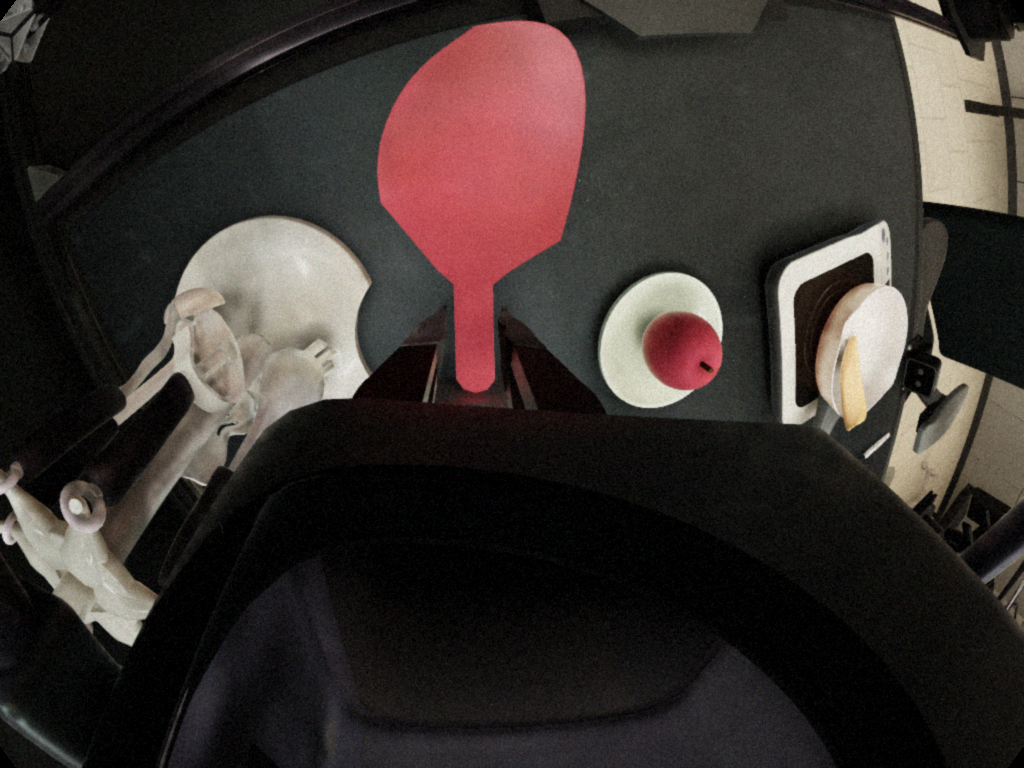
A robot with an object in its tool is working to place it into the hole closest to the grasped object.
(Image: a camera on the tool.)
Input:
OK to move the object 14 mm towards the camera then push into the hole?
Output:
No. Tilt the object's back end 4° away from the camera, pivoting on its leading end. Roll it 9° counterclockwise, as seen from its back end. Then make that move, and guide it straight in.
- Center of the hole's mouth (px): (472, 413)
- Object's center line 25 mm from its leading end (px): (476, 354)
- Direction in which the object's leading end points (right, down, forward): [-0.10, 0.57, 0.82]
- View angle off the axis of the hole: 35°
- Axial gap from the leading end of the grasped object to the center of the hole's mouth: 2 mm
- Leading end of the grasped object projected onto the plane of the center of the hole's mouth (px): (474, 389)
